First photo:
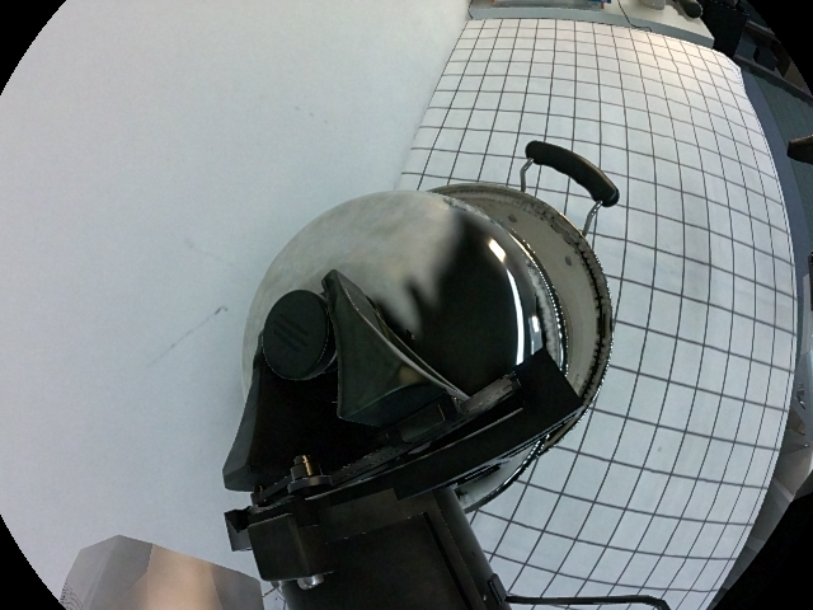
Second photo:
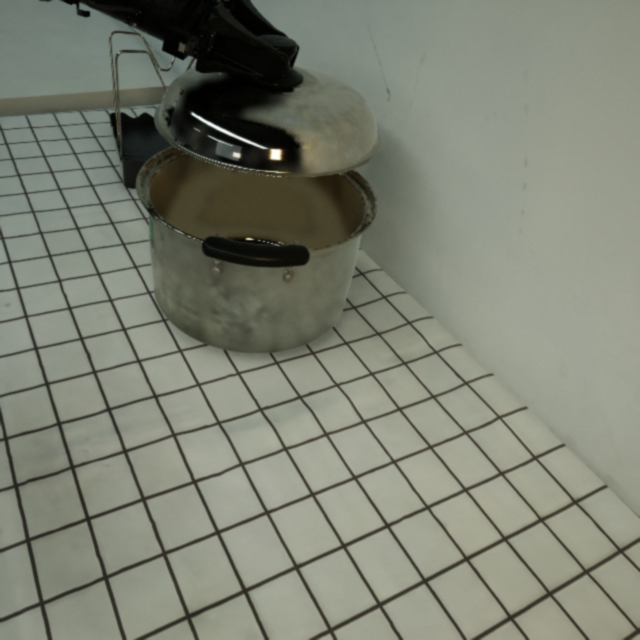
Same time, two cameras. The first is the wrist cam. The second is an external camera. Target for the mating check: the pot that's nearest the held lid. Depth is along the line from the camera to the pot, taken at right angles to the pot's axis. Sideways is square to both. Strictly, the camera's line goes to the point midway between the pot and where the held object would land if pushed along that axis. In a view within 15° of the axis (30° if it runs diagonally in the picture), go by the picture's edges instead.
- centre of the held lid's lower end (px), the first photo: [378, 352]
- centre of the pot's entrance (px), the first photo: [452, 317]
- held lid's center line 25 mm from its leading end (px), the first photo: [357, 347]
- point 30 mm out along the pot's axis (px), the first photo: [440, 307]
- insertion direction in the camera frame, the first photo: [0.37, 0.24, 0.90]
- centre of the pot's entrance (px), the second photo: [260, 186]
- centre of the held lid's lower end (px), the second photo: [270, 125]
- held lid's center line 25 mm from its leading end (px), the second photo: [272, 99]
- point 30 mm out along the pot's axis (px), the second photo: [263, 156]
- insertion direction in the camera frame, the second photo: [-0.14, 0.77, 0.63]
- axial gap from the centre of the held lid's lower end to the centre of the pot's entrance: 42.4 mm
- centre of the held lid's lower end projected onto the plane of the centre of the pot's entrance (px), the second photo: [266, 165]
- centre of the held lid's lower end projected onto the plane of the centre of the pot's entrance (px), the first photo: [404, 358]
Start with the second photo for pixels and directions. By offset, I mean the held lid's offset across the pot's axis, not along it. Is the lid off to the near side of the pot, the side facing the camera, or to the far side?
far
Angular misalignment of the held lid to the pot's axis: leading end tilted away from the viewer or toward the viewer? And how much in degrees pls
0°
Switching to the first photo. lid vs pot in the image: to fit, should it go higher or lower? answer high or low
high
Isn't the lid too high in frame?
No
